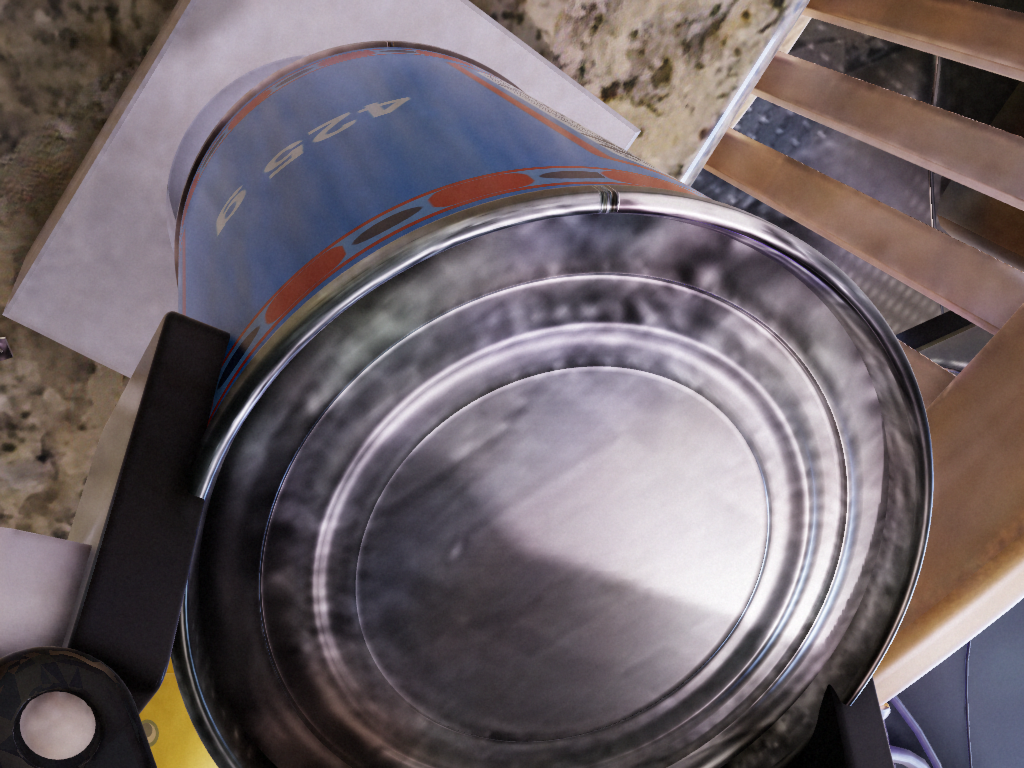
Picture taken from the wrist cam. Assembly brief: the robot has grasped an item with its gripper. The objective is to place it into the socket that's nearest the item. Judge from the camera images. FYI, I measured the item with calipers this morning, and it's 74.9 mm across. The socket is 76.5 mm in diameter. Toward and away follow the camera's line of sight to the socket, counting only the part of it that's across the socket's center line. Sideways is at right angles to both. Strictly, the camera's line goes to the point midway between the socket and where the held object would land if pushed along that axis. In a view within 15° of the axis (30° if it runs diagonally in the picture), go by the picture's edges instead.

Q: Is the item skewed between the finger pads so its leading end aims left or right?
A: Left

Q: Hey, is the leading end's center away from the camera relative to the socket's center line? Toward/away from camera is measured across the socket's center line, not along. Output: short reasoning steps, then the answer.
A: Leading end at [389, 254], socket at [327, 213]
Gap along the axis ≈ 80.5 mm
Pushed straight in, it lands at [335, 158]
Its miss has a component of 46.0 px toward the camera
Scale that way ≈ 4.02 px/mm
Offset = 46.0 / 4.02 = 11.4 mm
So: No

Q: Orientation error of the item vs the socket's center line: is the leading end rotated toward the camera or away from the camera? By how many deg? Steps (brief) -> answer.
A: If it were straight, the item would be seen about 19° from end-on
It's seen about 19° from end-on
Its back end leans 19 - 19 = 0°
So: 0°
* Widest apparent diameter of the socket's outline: 311 px
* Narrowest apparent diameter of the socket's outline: 300 px
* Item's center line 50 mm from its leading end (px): [446, 352]
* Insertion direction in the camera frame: [-0.26, -0.39, 0.88]
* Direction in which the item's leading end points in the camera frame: [-0.26, -0.38, 0.89]
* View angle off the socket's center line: 16°
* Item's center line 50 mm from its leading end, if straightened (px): [446, 356]
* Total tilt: 1°
